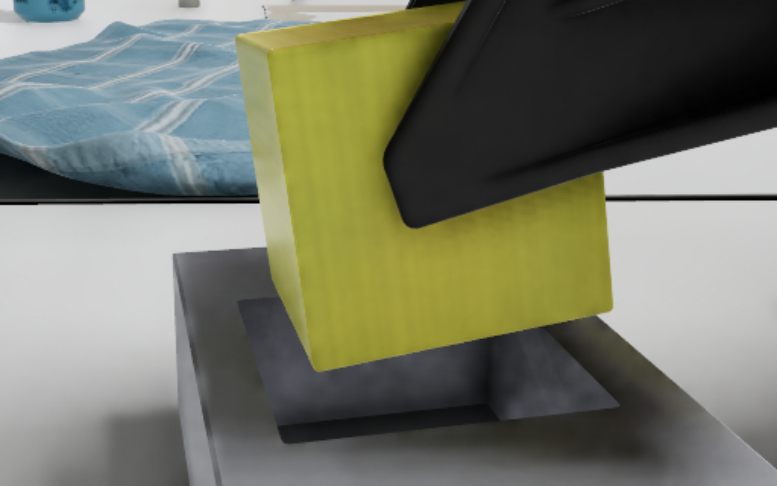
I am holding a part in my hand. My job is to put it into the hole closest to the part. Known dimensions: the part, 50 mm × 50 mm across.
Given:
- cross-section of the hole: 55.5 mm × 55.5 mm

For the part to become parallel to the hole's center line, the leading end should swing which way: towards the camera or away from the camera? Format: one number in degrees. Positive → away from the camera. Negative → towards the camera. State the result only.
+3
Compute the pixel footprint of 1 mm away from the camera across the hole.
2.4
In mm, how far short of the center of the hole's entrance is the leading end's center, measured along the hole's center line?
8.9 mm
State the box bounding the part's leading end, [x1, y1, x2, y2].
[271, 237, 616, 375]
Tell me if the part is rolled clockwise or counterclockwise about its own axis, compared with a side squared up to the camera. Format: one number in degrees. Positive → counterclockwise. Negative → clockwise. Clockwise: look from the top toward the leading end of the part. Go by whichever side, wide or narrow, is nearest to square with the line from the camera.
+14
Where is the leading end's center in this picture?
[424, 295]
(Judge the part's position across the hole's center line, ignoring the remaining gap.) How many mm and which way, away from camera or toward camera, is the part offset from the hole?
3.3 mm away from the camera.
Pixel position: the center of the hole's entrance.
[407, 347]
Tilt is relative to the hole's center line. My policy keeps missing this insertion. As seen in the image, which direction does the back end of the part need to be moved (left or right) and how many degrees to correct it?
Right, 8 degrees
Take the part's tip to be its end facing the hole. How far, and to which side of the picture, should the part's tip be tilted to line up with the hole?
8° to the left
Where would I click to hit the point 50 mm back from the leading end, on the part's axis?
[391, 20]
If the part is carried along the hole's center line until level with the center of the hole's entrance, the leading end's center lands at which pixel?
[423, 340]
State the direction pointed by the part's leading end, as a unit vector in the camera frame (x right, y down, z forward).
[0.13, 0.97, 0.22]
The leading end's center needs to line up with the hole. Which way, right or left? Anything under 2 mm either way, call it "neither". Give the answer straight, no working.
Left
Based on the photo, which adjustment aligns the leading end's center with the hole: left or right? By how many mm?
Left, 2.8 mm
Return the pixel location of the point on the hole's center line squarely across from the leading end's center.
[409, 302]
